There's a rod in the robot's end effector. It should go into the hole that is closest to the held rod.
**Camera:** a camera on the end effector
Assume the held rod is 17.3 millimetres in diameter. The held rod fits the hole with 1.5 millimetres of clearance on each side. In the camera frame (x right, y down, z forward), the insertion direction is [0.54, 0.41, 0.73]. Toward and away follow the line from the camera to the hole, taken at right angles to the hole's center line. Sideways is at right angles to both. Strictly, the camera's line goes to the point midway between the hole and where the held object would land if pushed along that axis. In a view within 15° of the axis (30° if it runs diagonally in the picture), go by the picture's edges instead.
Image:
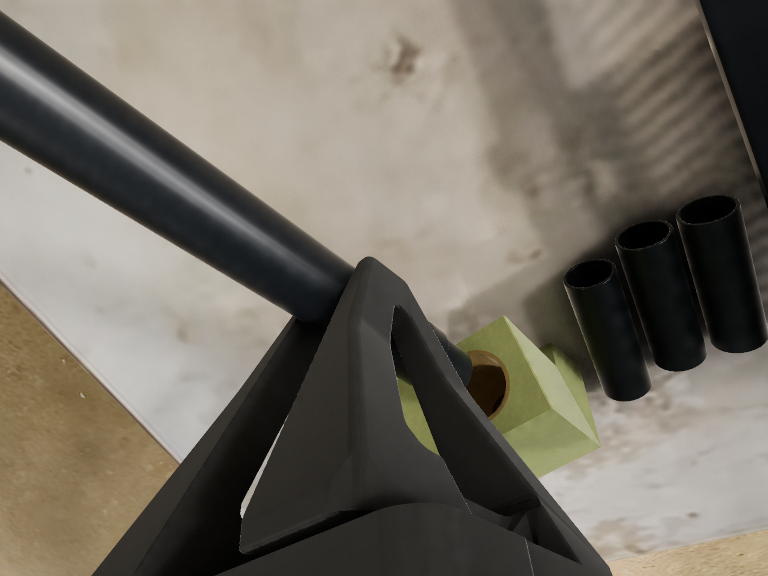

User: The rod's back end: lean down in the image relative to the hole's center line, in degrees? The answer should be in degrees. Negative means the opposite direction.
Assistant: 0

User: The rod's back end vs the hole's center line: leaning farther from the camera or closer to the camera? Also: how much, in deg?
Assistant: 12° farther

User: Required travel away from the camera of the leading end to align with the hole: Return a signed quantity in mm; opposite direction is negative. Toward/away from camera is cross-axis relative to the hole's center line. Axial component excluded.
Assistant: -4

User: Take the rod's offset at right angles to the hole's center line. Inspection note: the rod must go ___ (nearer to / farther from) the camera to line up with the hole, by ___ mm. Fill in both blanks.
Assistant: Nearer to, 4 mm

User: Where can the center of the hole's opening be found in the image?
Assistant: (472, 387)

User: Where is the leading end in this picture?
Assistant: (450, 374)

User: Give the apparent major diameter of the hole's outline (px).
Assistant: 70

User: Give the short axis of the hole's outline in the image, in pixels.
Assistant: 62

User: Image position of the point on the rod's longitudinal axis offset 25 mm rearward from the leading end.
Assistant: (393, 336)

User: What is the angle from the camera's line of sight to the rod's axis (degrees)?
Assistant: 45

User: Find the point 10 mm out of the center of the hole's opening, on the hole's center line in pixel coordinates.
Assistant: (457, 377)

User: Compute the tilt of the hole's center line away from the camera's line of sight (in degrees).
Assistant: 30

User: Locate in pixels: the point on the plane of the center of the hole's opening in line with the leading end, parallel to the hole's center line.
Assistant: (461, 381)
